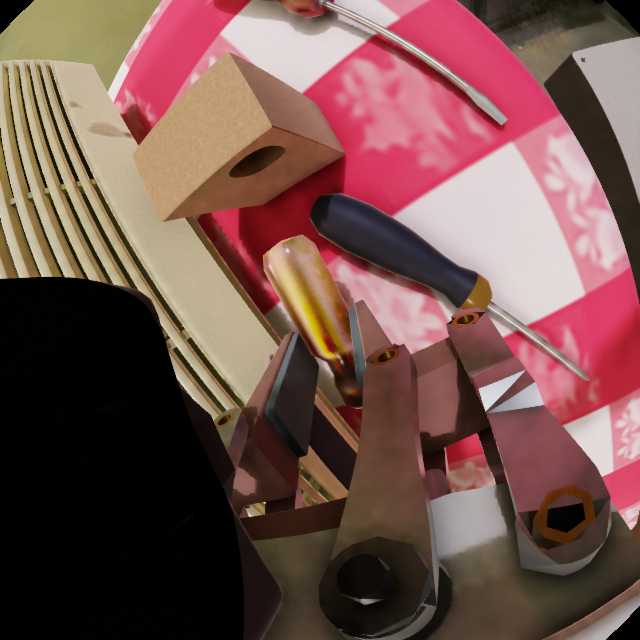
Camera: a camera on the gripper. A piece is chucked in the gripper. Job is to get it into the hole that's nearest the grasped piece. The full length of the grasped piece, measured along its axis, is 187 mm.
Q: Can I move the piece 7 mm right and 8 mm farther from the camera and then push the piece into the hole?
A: No. That move goes the wrong way. Move the piece 7 mm right and 8 mm closer to the camera. Then guide it straight in.
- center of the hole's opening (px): [257, 162]
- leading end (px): [280, 241]
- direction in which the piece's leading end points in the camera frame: [-0.47, -0.86, -0.20]
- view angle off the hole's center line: 70.0 degrees
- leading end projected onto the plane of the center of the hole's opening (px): [246, 174]
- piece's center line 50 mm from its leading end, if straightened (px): [333, 342]
